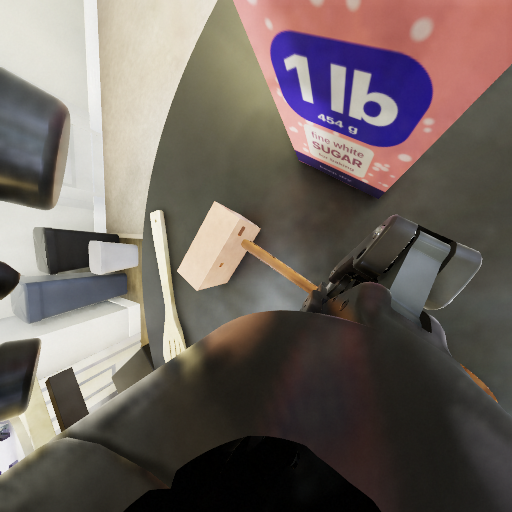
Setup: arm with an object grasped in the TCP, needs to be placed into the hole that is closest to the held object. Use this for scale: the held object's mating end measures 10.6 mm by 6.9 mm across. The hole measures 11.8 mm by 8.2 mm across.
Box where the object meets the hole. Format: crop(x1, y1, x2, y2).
crop(200, 190, 300, 290)
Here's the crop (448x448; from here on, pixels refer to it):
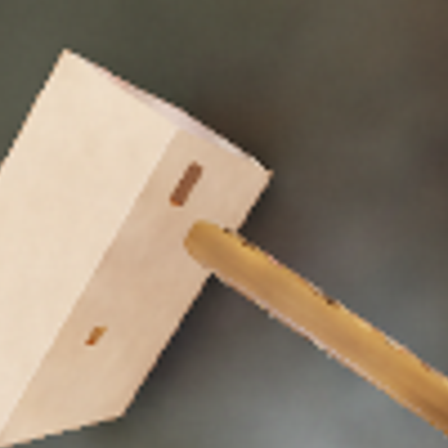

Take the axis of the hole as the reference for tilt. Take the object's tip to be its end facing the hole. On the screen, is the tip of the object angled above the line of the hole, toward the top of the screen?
No

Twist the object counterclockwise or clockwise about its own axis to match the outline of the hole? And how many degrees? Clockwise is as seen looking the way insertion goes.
Hard to tell from this view: somewhere between 11.0 deg clockwise and 36.0 deg counterclockwise. A closer look or another angle would help.

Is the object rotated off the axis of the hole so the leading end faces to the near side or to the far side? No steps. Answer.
Near side

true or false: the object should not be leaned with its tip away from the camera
false

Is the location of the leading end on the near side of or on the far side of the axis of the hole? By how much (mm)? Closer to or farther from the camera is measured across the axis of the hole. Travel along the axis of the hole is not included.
Unclear from this view: probably between 5.0 mm to the near side and 5.0 mm to the far side. I'd look again from closer, or from another side.
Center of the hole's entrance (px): (186, 185)
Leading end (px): (193, 231)
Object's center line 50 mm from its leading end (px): (367, 352)
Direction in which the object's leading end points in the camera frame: [-0.79, -0.56, 0.25]
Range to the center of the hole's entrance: 18.2 cm
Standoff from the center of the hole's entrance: 9.8 mm
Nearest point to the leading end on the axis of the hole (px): (216, 206)
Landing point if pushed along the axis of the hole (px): (163, 209)
